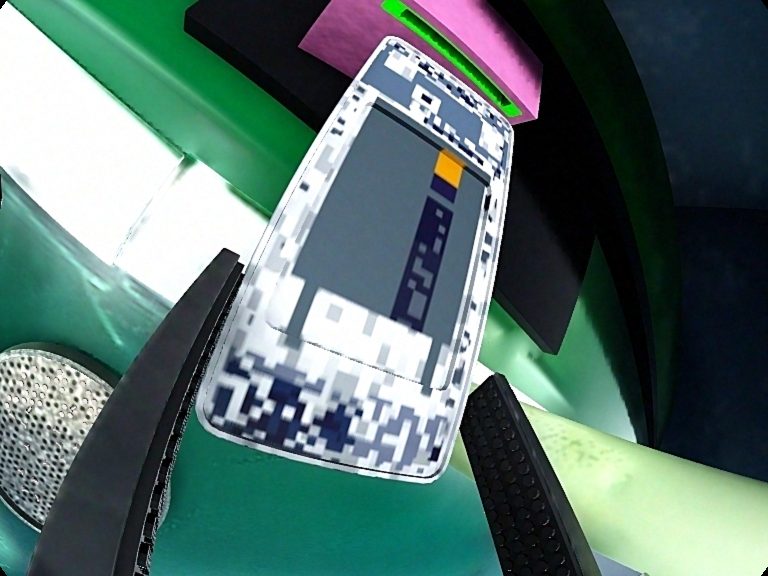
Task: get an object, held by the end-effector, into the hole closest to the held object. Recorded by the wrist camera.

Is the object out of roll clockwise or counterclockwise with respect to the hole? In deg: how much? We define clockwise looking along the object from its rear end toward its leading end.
counterclockwise, 10°

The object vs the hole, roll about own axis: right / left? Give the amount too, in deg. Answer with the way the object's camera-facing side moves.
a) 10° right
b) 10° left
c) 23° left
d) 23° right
b

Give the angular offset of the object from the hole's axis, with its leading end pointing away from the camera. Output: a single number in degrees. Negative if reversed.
14
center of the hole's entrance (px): (460, 60)
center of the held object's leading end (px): (453, 82)
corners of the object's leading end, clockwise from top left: (396, 34), (510, 122), (501, 128), (388, 44)
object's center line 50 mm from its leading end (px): (432, 147)
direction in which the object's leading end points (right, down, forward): [0.30, -0.90, 0.32]
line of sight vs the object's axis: 33°
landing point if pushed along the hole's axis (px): (461, 57)
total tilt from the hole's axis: 14°
